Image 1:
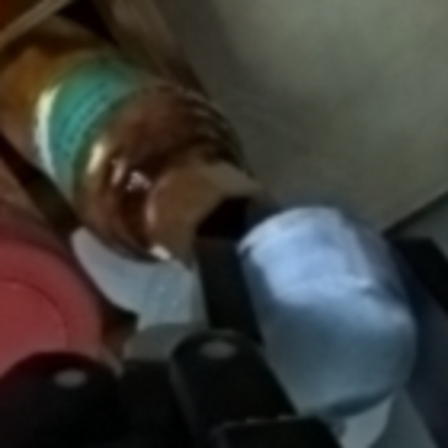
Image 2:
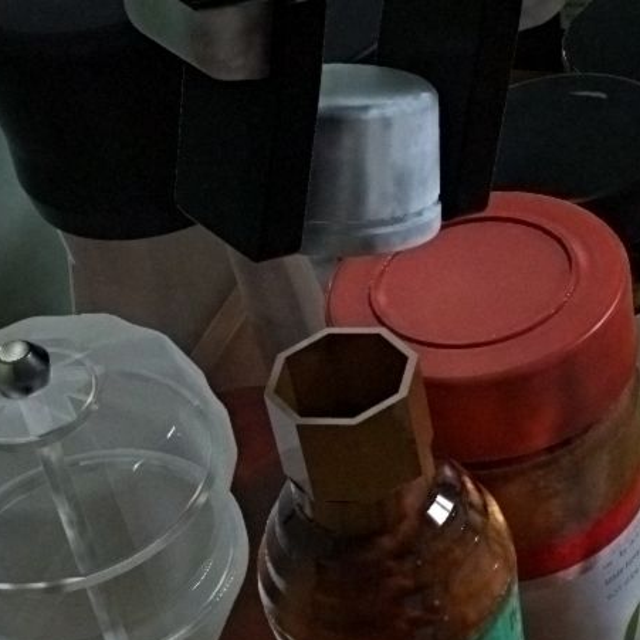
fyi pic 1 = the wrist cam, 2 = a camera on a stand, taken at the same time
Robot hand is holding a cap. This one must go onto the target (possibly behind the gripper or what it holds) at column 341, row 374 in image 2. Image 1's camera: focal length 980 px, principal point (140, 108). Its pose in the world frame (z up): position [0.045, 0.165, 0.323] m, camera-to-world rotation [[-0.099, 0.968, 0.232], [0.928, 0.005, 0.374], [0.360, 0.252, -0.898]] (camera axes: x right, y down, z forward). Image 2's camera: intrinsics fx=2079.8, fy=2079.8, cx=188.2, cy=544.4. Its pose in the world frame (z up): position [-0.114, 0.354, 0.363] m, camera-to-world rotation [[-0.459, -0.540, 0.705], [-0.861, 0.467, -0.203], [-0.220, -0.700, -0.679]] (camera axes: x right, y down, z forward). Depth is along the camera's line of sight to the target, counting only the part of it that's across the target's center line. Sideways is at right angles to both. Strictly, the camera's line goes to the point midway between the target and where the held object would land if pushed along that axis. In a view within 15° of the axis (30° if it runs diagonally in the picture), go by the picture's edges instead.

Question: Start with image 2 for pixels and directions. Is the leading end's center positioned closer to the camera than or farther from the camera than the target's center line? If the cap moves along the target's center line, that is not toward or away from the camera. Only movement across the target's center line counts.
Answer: closer

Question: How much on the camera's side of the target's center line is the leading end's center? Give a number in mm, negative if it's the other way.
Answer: +3.6
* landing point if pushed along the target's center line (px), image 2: (370, 383)
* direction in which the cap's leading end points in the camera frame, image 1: [-0.02, -0.40, 0.92]
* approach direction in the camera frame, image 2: [0.22, 0.70, 0.68]
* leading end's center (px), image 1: (308, 281)

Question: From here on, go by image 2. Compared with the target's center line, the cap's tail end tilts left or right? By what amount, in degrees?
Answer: right, 13°

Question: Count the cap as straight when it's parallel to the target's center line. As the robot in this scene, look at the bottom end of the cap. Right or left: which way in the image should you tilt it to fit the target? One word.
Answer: right
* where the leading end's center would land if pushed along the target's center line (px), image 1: (231, 219)
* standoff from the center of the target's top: 30.0 mm
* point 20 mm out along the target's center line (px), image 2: (317, 272)
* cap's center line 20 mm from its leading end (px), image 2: (339, 85)

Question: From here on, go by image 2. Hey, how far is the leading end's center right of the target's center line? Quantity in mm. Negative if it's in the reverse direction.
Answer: +4.0
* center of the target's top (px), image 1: (238, 242)

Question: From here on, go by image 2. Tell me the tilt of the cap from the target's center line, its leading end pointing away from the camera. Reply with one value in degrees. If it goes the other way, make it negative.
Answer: -17

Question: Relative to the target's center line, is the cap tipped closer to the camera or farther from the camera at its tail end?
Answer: farther
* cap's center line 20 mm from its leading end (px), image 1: (331, 354)
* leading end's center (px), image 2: (336, 225)
